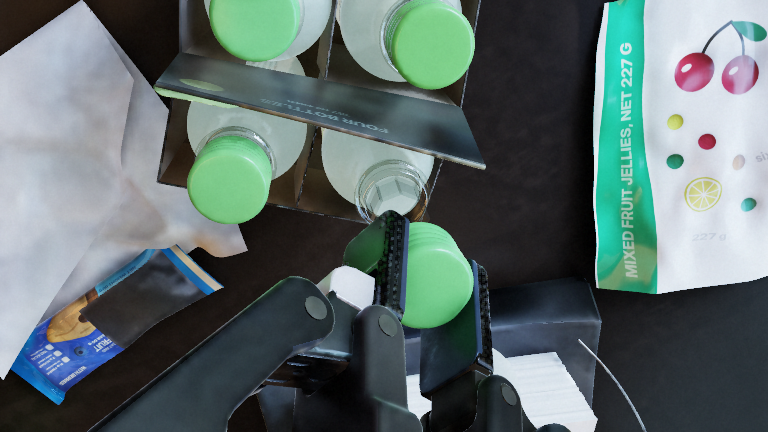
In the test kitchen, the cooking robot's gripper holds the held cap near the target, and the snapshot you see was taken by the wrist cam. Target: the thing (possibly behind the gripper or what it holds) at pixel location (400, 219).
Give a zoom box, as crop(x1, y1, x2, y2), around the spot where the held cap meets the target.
crop(310, 130, 510, 330)
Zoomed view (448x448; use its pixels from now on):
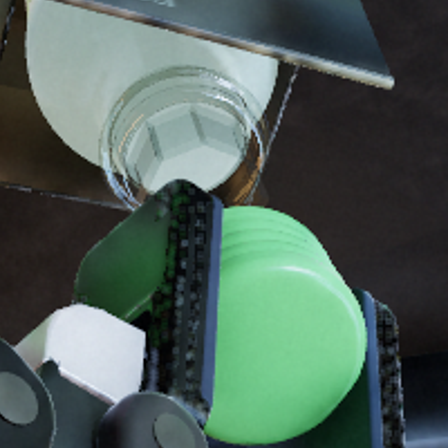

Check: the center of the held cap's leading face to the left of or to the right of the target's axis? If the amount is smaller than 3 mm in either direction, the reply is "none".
none

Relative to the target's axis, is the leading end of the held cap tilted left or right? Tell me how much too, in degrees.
4° left

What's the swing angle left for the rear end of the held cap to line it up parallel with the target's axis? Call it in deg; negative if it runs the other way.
+4

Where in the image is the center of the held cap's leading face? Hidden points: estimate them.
(233,292)

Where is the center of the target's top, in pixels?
(201,199)

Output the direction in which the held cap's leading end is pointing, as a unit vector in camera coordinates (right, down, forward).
[-0.18, -0.38, 0.91]

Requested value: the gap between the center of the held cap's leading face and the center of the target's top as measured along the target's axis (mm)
30.7

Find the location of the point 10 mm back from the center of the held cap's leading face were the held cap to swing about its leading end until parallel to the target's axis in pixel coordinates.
(246,330)

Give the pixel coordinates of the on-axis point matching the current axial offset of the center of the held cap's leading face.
(233,295)

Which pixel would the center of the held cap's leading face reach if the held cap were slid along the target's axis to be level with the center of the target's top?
(202,197)
